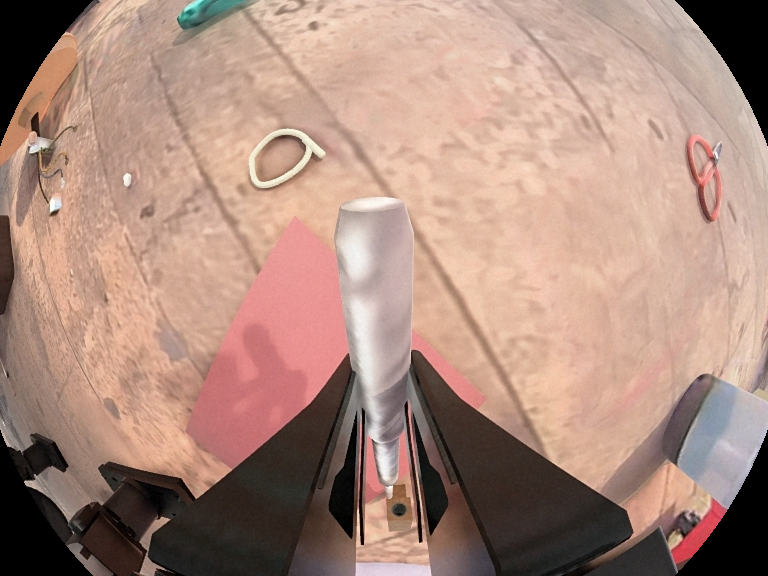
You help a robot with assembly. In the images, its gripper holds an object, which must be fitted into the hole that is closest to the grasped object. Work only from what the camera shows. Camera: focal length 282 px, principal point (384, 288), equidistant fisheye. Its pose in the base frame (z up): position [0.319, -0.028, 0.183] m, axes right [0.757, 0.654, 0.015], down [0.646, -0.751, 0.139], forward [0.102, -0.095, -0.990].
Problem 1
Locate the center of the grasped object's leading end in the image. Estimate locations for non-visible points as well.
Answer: (389, 496)
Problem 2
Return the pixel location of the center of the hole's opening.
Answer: (399, 509)
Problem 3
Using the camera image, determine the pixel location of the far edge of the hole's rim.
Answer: (399, 503)
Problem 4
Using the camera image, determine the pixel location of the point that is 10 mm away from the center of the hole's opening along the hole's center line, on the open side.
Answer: (399, 506)
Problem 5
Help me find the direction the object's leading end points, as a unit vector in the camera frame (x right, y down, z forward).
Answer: [0.03, 0.86, 0.50]
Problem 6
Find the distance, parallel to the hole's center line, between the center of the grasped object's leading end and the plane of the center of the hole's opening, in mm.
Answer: Hard to tell from nearly end-on: probably 0 to 21 mm. A look from the side would help.
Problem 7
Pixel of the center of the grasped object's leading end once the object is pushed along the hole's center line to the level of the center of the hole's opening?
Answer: (389, 500)
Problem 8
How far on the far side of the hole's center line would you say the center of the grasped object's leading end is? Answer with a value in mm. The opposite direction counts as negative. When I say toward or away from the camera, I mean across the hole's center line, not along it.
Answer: 7.2
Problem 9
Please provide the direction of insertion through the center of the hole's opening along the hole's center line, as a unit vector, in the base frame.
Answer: [0.63, -0.67, -0.38]
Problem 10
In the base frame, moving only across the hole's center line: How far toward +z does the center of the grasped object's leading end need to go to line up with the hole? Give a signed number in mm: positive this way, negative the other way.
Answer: 6.8
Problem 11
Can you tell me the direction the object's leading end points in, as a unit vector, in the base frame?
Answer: [0.64, -0.67, -0.38]
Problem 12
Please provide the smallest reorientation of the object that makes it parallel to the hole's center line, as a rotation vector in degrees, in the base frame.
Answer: [0, 0, 0]
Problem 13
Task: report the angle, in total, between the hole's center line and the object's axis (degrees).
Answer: 0.4°
